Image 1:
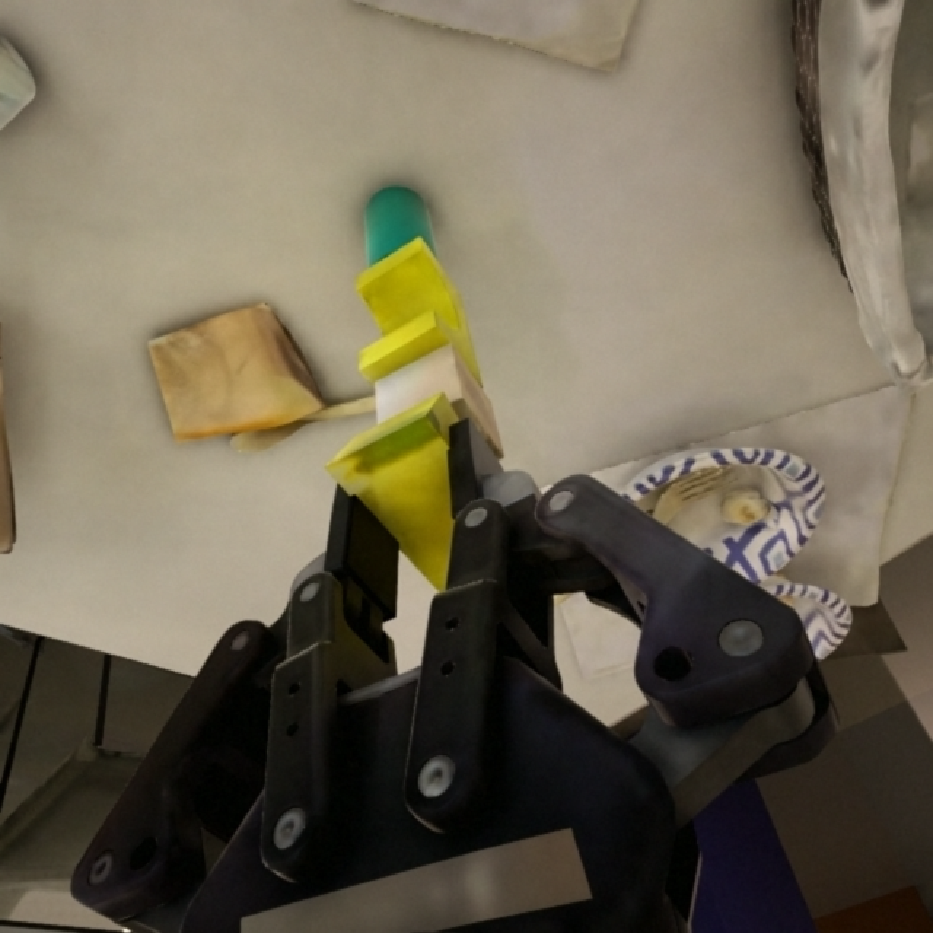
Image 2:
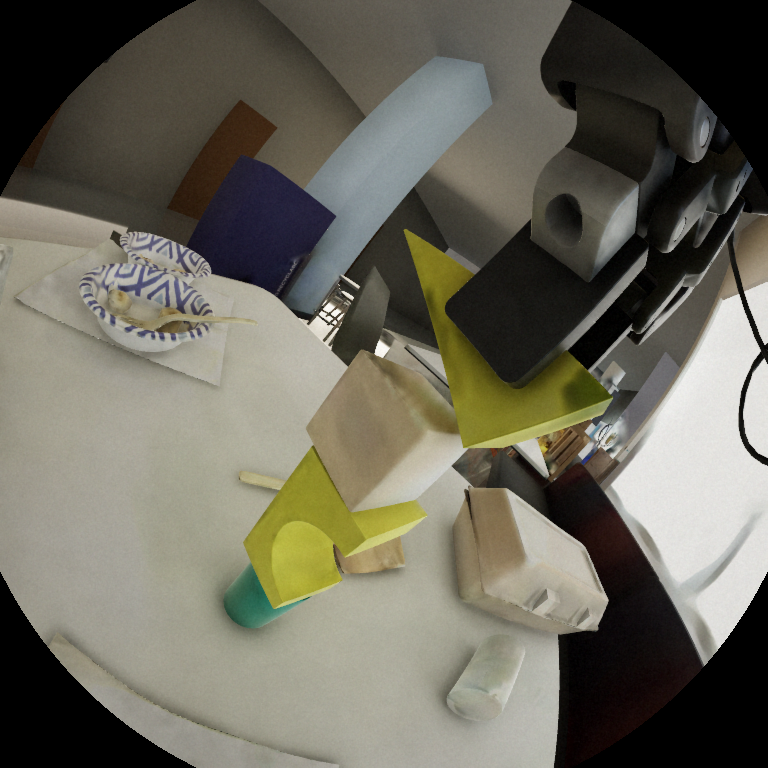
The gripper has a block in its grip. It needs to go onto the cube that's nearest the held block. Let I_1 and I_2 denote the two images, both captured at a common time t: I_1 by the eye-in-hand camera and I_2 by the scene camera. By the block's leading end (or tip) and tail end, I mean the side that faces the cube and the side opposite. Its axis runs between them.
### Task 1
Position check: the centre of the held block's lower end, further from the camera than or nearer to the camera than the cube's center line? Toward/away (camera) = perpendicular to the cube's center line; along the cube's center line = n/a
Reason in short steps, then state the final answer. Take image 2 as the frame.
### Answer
Image 2: leading end at (456, 335), cube at (424, 394)
Image 1: leading end at (449, 505), cube at (443, 449)
Let g be the gap along the axis, d the offset away from image 2's camera, and s the offset to the right in image 2
s ≈ -3.5 mm
In image 2 it looks 17.5 mm out along the axis: 0.97 g + 0.24 d + 0.01 s = 17.5
In image 1 it looks -0.7 mm across the axis (right is positive): -0.6 d - 0.8 s = -0.7
Solving: g = 16.6 mm, d = 5.8 mm
Answer: further
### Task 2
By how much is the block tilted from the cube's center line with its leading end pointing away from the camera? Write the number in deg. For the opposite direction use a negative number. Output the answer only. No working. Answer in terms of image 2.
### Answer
16
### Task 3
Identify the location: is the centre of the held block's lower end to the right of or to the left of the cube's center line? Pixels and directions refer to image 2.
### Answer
left
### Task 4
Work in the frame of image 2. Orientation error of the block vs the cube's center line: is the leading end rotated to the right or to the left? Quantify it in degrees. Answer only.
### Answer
25 degrees left
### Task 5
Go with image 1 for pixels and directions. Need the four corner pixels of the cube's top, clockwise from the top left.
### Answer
(375, 440), (462, 396), (507, 458), (425, 497)
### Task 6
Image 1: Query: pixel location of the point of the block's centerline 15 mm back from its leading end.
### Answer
(441, 524)
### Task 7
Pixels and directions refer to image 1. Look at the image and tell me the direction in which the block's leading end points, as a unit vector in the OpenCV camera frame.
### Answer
[0.12, -0.30, 0.95]
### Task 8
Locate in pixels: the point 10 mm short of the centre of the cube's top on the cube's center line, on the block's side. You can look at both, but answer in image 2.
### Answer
(449, 364)
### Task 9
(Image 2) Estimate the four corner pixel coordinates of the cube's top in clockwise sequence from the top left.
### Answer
(359, 346), (421, 372), (481, 437), (430, 432)
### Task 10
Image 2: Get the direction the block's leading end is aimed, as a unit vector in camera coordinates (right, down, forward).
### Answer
[-0.77, 0.34, 0.54]
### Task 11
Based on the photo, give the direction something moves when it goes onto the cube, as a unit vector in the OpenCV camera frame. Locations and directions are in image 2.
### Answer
[-0.59, 0.75, 0.30]
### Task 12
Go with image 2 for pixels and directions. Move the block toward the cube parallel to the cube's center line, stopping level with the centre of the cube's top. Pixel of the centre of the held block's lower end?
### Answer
(417, 382)
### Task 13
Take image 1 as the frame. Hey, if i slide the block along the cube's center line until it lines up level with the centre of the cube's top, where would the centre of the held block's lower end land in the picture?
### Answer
(443, 466)
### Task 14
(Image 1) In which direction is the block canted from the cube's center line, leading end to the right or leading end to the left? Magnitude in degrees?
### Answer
11 degrees right
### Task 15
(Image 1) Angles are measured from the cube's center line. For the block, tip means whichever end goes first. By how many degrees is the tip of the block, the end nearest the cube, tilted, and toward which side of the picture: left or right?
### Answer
11° to the right
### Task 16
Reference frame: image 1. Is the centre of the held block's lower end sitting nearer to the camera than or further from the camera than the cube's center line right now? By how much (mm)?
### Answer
6.7 mm further
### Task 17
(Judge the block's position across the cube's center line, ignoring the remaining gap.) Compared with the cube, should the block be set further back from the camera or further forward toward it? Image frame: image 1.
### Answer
Further forward
